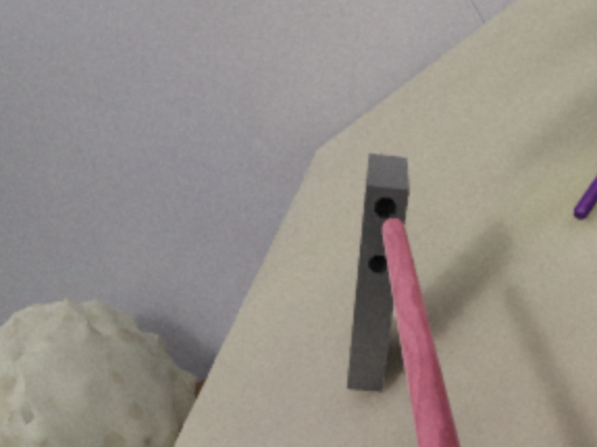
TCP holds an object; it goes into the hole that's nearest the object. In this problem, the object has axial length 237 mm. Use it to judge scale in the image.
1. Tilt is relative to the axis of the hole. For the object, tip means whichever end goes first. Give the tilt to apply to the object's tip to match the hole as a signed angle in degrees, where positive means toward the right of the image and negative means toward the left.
+5°
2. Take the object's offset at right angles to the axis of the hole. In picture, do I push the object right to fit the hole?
No
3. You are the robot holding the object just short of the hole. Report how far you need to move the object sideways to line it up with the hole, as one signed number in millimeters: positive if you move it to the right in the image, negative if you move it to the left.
-2.7 mm
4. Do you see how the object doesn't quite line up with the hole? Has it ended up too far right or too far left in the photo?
It's ended up too far right.
